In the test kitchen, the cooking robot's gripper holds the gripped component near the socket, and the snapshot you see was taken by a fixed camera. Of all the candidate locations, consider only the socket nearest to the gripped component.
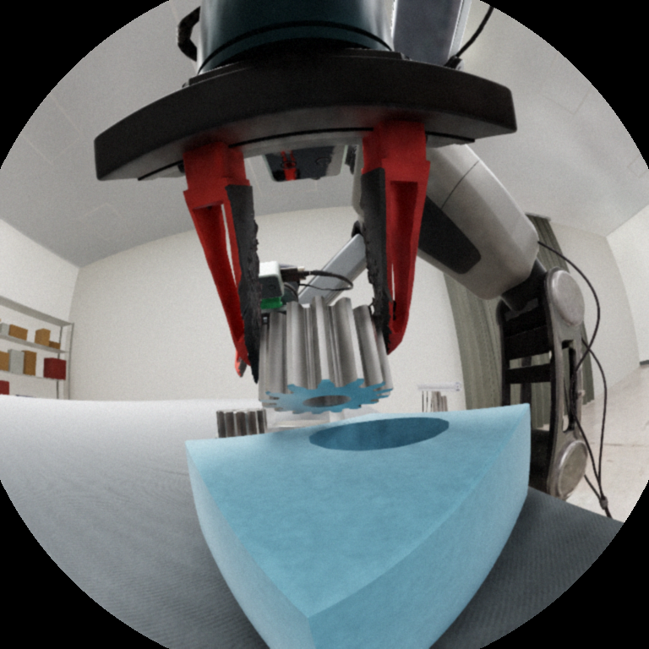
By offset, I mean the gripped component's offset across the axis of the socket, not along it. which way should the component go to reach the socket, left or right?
right
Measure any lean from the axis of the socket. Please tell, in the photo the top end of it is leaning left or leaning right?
left
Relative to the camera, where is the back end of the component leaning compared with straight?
Away from the camera
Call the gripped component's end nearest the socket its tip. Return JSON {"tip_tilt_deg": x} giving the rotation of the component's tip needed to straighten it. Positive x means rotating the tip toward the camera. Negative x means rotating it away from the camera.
{"tip_tilt_deg": -17}
